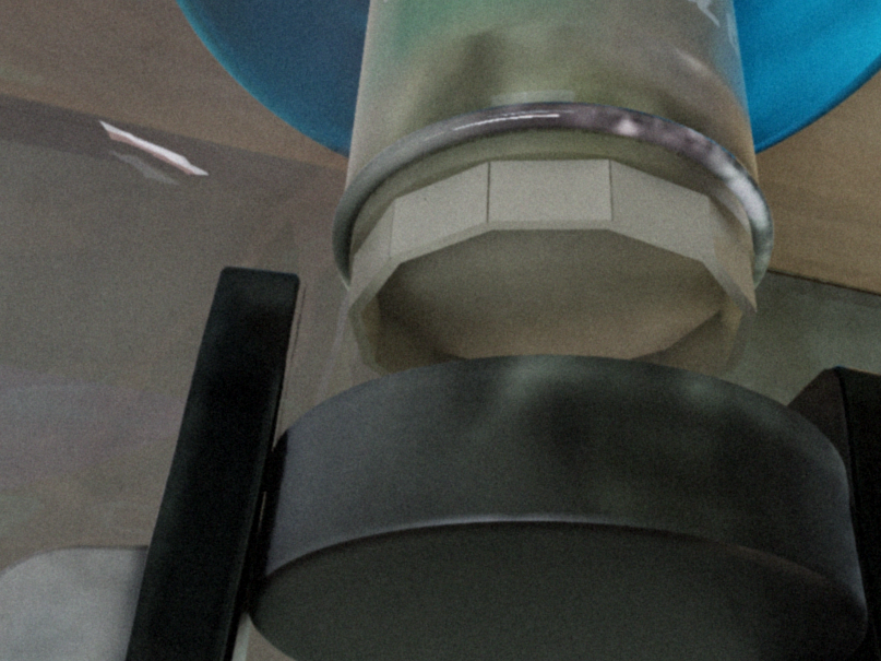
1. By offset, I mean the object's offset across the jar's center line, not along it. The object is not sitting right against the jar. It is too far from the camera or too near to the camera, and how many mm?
Too near to the camera, by 10 mm.

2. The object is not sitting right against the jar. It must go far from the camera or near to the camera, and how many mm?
Far from the camera, by 10 mm.

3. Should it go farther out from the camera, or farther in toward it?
Farther out from the camera, 10 mm.

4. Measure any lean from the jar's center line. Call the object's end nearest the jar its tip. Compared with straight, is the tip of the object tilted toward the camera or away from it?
The tip is tilted 2.7° away from the camera.

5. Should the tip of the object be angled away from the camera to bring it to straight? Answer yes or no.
no

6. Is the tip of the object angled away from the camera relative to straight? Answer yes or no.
yes
